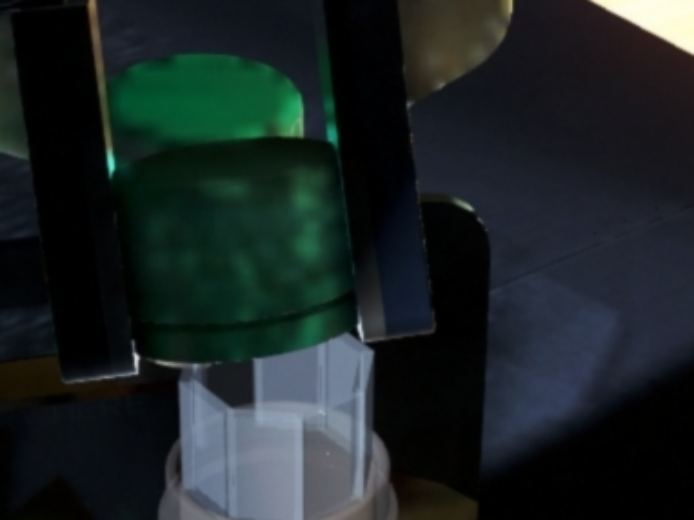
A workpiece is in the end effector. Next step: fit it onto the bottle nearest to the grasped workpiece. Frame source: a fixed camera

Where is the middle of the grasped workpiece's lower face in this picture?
[246, 326]
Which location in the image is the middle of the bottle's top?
[276, 365]
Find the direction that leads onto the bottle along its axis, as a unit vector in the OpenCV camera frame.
[-0.07, 0.87, 0.50]
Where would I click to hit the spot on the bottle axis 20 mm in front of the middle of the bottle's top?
[274, 201]
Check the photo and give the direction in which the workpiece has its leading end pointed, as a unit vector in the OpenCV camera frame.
[0.08, 0.97, 0.24]
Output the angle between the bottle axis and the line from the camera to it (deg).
56 degrees
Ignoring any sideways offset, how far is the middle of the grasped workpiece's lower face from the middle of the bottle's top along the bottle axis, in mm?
5.6 mm
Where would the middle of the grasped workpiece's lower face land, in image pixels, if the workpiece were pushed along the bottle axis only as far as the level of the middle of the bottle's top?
[247, 371]
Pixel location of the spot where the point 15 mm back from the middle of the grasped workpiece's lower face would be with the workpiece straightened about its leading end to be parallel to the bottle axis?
[244, 201]
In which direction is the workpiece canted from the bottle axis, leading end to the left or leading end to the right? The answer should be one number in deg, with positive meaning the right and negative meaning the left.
6
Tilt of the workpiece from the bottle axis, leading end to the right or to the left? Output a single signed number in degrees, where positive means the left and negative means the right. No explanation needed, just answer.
-6
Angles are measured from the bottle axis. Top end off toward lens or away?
away
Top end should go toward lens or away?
toward
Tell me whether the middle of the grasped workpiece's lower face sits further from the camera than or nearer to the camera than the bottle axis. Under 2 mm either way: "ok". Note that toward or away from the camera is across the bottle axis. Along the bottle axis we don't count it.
ok
